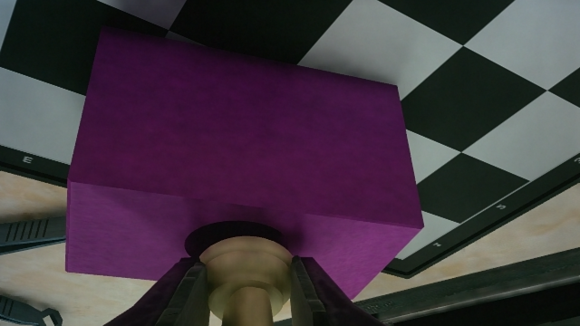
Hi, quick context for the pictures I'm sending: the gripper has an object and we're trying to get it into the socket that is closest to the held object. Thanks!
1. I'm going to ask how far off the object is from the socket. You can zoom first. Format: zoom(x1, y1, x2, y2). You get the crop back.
zoom(160, 106, 380, 326)
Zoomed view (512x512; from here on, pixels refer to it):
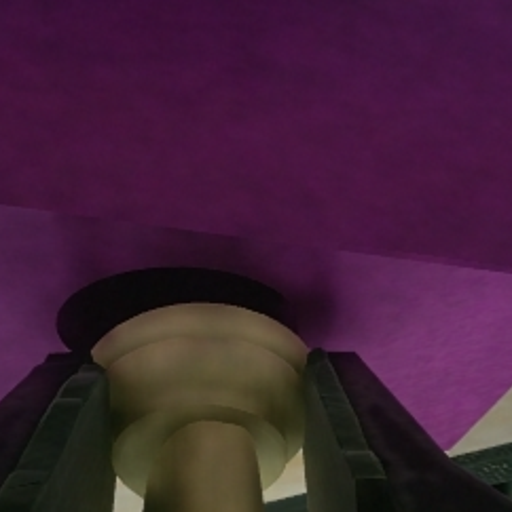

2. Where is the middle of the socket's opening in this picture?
(178, 328)

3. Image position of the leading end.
(200, 376)

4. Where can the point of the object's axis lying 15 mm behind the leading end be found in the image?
(199, 495)

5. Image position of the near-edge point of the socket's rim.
(178, 266)

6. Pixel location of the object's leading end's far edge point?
(198, 445)

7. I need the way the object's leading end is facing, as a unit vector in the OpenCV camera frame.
[-0.05, -0.66, 0.75]

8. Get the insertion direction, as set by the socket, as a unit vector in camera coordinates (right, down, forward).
[-0.03, -0.81, 0.59]

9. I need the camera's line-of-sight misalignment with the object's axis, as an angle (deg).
52°

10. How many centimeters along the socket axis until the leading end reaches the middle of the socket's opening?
0.50 cm

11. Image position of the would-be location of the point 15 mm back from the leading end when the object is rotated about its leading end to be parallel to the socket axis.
(198, 510)

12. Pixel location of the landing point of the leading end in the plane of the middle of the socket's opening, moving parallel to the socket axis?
(200, 335)

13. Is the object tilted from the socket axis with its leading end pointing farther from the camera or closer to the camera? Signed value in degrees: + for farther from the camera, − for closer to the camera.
12

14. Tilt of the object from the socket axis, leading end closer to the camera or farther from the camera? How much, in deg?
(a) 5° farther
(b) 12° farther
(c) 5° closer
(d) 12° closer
b
